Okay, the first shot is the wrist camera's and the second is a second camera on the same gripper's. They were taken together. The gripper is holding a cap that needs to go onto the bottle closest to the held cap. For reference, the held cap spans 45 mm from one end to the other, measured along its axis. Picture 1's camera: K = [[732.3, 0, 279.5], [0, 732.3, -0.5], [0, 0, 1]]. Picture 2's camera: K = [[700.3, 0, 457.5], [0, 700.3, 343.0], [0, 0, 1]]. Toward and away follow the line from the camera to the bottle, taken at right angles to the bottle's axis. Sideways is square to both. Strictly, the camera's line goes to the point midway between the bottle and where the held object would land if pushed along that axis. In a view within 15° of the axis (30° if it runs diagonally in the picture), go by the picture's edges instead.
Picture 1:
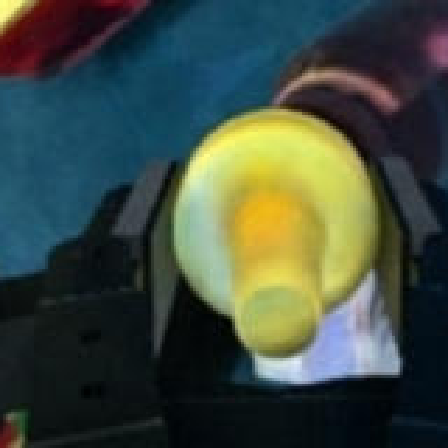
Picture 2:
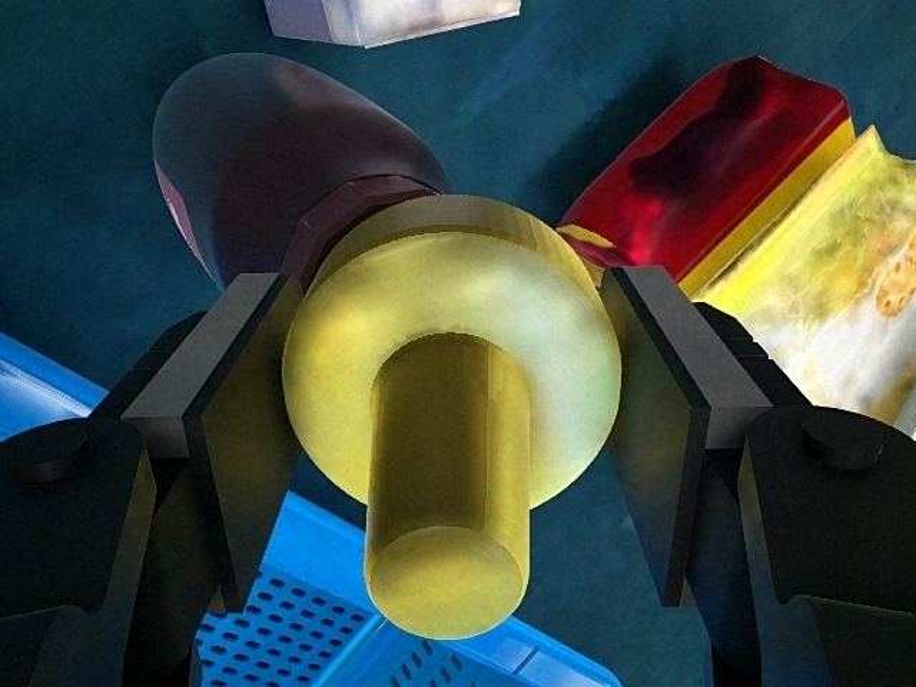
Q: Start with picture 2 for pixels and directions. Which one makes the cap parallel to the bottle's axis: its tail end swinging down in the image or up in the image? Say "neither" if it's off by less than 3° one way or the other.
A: neither

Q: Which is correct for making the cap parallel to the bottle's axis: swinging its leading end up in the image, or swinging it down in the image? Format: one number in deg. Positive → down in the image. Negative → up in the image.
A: 1

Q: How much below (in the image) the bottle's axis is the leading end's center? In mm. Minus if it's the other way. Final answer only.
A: 0

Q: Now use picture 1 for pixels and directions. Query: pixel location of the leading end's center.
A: (276, 201)

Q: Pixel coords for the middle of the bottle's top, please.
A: (309, 172)

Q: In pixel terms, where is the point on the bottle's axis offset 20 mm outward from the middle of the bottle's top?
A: (272, 205)

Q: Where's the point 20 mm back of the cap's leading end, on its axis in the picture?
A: (276, 246)

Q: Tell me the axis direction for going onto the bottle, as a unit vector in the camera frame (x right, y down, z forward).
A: [0.42, -0.14, 0.90]

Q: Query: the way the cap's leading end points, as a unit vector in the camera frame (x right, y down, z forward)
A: [-0.01, -0.14, 0.99]

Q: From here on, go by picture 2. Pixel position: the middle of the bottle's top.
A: (404, 298)

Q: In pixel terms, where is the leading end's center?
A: (453, 340)

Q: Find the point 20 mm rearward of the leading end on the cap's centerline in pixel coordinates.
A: (450, 419)

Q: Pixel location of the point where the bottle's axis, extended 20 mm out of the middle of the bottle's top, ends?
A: (458, 348)

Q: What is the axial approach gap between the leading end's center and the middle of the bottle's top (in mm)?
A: 18 mm

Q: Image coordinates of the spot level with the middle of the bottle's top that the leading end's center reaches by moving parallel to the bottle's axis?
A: (405, 297)

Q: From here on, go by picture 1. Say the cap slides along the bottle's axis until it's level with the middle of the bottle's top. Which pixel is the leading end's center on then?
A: (308, 172)
